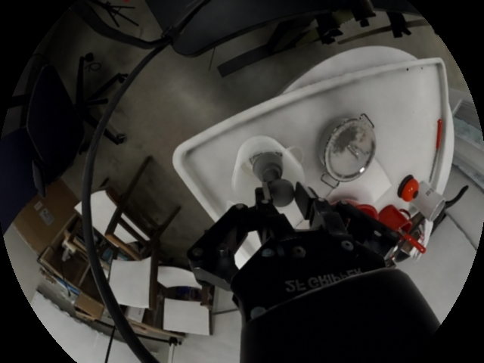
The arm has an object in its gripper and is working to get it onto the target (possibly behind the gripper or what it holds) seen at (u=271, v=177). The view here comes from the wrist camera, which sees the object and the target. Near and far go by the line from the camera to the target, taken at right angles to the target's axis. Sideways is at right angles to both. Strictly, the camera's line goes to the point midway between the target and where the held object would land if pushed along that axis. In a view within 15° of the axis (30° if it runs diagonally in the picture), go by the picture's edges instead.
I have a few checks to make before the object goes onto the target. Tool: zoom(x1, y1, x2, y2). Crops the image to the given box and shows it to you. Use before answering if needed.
zoom(230, 130, 330, 230)
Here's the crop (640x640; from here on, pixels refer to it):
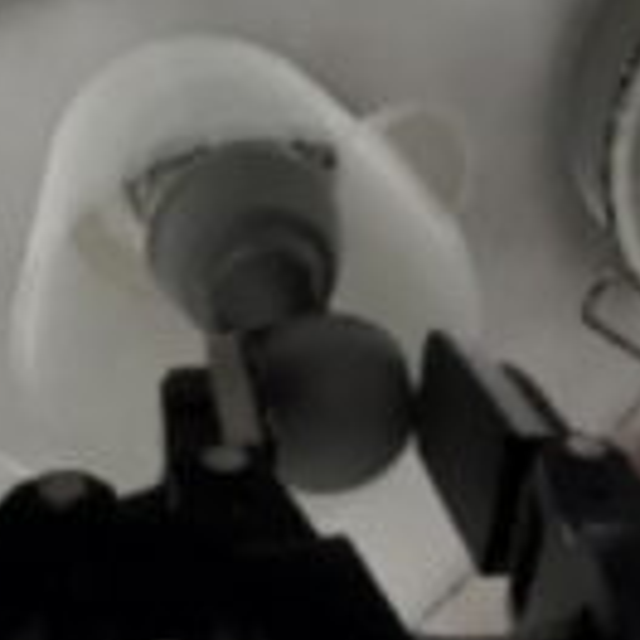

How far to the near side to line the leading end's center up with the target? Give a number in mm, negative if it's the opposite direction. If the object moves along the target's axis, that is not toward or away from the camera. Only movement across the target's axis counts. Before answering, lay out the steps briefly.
Leading end at (323, 397), target at (267, 301)
Gap along the axis ≈ 25.2 mm
Pushed straight on, it lands at (293, 321)
Its miss has a component of 28.5 px to the far side
Scale that way ≈ 4.71 px/mm
Offset = 28.5 / 4.71 = 6.1 mm
So: +6.1

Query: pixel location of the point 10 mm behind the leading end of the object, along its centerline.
(335, 426)

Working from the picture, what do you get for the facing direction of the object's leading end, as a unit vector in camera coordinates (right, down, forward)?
[0.02, -0.39, 0.92]

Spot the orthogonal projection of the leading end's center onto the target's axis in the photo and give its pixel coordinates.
(294, 376)

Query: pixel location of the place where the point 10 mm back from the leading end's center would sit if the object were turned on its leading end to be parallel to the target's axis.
(337, 433)
